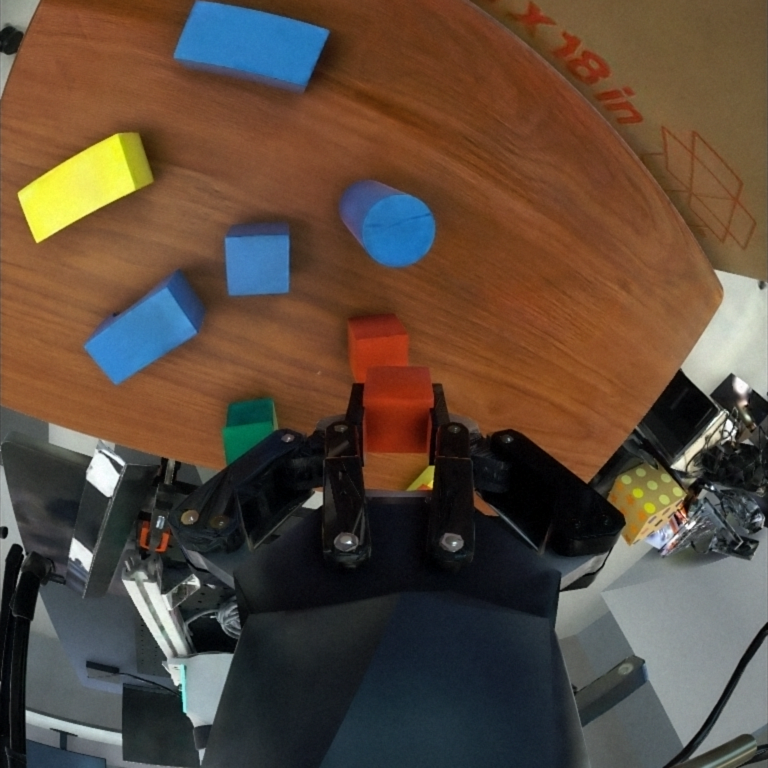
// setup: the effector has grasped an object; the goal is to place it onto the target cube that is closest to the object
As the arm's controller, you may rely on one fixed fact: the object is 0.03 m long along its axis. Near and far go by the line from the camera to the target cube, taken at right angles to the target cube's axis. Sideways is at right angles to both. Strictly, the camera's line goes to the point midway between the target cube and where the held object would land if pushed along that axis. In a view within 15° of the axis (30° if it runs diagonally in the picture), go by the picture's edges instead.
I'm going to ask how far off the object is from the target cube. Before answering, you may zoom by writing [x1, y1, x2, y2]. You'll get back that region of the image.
[320, 320, 500, 500]
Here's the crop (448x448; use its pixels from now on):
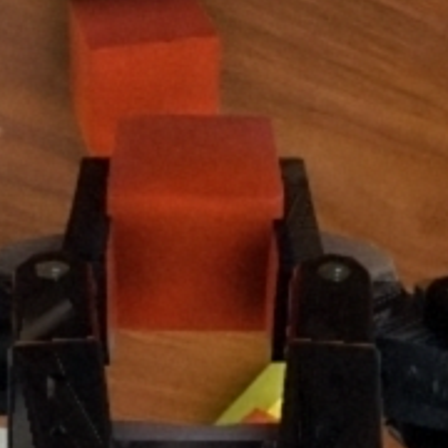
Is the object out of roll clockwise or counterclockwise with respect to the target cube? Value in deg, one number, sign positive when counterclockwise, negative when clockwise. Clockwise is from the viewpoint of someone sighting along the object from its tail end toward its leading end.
0
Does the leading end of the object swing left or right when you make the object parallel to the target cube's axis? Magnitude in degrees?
Left, 12 degrees
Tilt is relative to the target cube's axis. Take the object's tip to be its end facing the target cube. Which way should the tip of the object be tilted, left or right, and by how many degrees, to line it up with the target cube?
Left, 12 degrees
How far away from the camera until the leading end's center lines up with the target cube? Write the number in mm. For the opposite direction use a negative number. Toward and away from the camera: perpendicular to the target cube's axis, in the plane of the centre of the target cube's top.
-0.7
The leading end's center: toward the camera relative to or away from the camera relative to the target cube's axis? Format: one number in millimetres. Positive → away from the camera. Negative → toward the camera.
0.7
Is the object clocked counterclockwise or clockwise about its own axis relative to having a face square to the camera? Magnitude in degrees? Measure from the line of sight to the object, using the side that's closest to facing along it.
Clockwise, 2 degrees
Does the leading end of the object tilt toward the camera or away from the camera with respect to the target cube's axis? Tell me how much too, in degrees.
Away, 11 degrees
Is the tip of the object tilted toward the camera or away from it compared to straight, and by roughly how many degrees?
Away from the camera, 11°
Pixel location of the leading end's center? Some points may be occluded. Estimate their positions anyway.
[192, 178]
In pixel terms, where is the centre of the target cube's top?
[156, 102]
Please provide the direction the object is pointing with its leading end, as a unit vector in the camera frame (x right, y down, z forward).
[0.02, -0.49, 0.87]
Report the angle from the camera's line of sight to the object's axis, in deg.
31 degrees
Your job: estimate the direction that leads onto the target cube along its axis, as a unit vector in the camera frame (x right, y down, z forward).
[-0.24, -0.56, 0.79]
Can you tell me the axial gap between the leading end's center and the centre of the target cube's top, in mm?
28.1 mm
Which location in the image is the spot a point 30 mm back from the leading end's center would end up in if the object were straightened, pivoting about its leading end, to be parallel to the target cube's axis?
[239, 278]
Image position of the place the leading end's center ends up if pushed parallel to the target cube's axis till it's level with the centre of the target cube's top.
[157, 104]
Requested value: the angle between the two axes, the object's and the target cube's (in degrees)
16 degrees
